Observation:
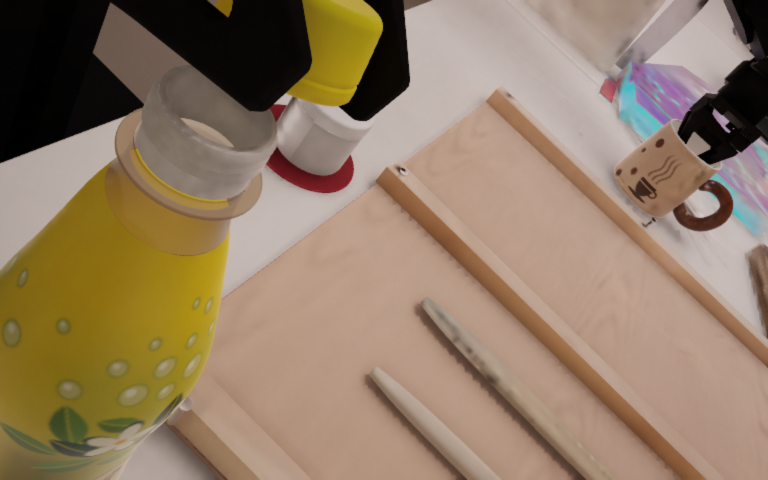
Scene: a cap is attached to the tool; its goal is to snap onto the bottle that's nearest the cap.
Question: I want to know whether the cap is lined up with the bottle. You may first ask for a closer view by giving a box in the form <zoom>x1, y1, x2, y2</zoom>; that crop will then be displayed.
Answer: <zoom>110, 0, 390, 280</zoom>
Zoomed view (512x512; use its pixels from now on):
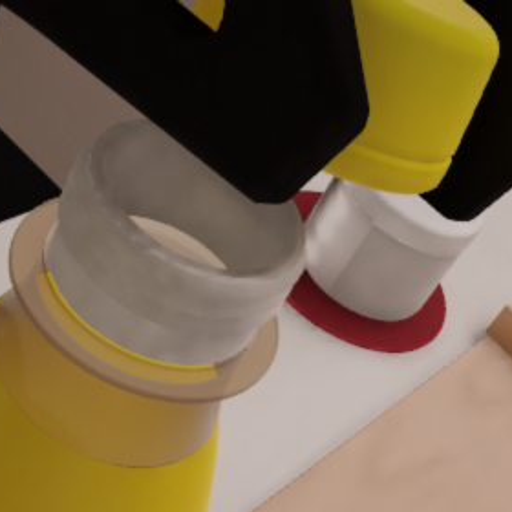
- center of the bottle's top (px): (202, 197)
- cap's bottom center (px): (310, 121)
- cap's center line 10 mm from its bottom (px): (348, 37)
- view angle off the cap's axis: 74.6°
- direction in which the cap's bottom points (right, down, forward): [-0.48, 0.78, 0.41]
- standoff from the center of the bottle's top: 11.9 mm
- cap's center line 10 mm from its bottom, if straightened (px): (351, 49)
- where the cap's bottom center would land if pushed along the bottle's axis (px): (265, 198)
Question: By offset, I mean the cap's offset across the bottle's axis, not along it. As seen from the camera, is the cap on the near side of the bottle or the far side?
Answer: far
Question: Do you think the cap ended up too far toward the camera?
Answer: No
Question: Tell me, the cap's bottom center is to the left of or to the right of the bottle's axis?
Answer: right
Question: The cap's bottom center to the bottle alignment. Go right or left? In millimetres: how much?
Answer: 6.0 mm left
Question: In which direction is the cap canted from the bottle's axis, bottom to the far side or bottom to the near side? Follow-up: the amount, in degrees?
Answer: 15.2° to the near side
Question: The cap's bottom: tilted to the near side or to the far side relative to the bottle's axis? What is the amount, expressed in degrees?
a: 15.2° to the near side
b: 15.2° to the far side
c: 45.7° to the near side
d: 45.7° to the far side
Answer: a
